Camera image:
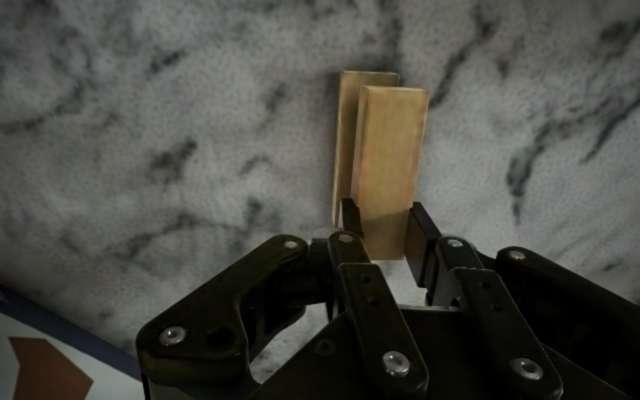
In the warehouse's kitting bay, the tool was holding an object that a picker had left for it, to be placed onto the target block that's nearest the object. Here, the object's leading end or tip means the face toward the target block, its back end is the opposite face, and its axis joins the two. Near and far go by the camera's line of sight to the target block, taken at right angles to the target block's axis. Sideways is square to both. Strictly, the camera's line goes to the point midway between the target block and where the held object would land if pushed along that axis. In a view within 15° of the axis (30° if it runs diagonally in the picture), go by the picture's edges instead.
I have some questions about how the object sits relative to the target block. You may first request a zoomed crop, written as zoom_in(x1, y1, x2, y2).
zoom_in(250, 0, 610, 360)
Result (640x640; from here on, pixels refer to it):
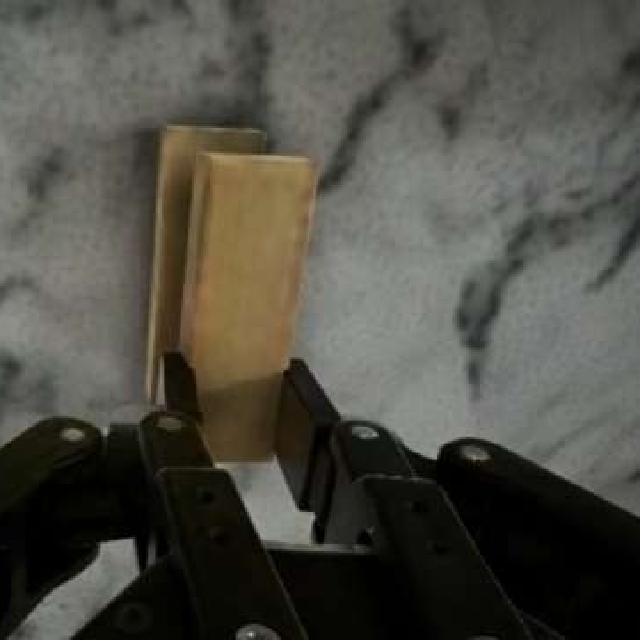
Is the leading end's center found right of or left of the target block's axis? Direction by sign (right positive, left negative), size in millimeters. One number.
2.2
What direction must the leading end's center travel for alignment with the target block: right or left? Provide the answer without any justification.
left
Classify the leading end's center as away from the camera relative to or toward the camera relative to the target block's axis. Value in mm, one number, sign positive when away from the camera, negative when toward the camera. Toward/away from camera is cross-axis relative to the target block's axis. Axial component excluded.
6.9
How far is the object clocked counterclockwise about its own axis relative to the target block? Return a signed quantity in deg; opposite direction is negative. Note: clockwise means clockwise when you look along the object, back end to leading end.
-1
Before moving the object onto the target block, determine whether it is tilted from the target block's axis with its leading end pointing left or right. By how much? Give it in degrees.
left, 3 degrees
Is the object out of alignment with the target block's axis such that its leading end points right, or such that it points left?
left
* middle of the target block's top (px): (203, 279)
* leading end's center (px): (229, 306)
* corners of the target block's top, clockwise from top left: (164, 127), (268, 131), (236, 408), (148, 406)
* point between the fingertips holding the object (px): (226, 389)
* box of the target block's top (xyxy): [148, 127, 268, 408]
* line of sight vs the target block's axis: 18 degrees
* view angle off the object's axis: 23 degrees
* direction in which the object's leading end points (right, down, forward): [-0.10, -0.37, 0.92]
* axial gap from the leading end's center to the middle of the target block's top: 8.2 mm
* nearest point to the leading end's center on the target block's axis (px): (208, 288)
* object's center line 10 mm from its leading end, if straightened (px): (237, 319)
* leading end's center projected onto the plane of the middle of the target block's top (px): (223, 296)
